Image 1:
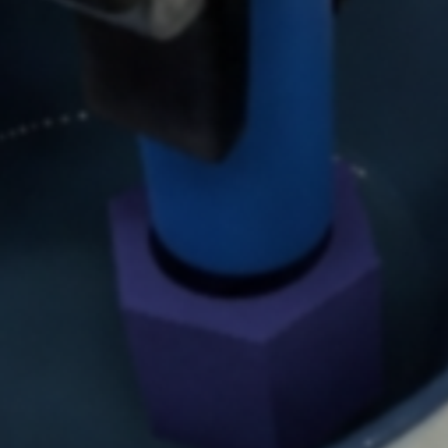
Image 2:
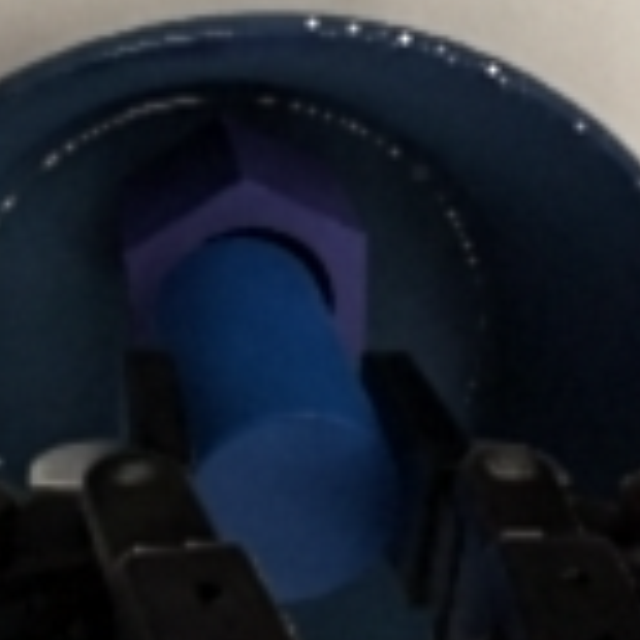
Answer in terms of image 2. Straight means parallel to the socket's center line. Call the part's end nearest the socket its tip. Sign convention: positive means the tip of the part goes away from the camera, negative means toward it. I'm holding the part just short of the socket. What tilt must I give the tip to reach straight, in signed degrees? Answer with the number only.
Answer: -2
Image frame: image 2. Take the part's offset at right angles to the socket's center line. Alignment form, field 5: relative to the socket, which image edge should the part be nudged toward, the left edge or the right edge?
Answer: Right edge
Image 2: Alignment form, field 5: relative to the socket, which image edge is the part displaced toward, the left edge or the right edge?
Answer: Left edge
